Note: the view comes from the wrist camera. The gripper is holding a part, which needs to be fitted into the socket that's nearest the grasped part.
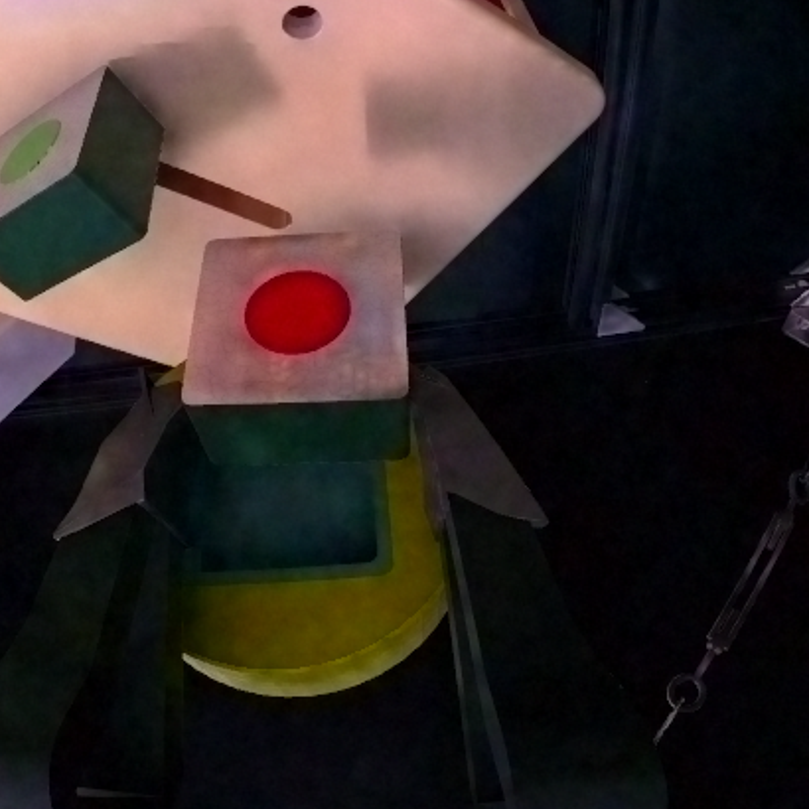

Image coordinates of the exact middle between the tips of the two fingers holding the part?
(302,364)
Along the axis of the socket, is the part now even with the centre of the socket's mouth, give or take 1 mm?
no
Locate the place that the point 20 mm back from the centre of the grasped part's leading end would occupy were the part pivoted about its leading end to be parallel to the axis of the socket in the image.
(297,315)
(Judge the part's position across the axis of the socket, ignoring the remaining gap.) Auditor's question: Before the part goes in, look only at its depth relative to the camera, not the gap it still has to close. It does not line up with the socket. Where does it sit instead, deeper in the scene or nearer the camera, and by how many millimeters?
Deeper in the scene, 8.0 mm
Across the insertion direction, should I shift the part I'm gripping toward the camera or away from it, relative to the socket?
I should shift it toward the camera.
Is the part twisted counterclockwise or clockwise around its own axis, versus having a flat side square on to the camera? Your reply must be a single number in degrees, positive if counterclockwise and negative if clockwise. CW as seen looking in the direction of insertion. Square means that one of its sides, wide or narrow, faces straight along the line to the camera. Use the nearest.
-11.5
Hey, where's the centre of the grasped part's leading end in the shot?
(311,379)
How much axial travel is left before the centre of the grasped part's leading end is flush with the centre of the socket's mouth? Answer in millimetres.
21.6 mm
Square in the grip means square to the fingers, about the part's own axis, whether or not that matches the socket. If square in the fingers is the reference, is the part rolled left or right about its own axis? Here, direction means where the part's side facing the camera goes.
left
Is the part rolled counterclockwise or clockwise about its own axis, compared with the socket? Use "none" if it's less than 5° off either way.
none
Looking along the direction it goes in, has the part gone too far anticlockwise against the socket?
No
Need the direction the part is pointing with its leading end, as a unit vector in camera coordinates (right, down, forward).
[0.09, 0.62, 0.78]
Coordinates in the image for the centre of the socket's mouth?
(278,481)
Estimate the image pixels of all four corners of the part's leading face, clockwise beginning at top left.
(227,309), (403,301), (410,461), (208,466)
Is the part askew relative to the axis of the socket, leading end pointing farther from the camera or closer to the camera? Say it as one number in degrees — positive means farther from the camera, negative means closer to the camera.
0.5
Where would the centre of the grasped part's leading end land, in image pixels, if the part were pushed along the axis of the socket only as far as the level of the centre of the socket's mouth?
(323,435)
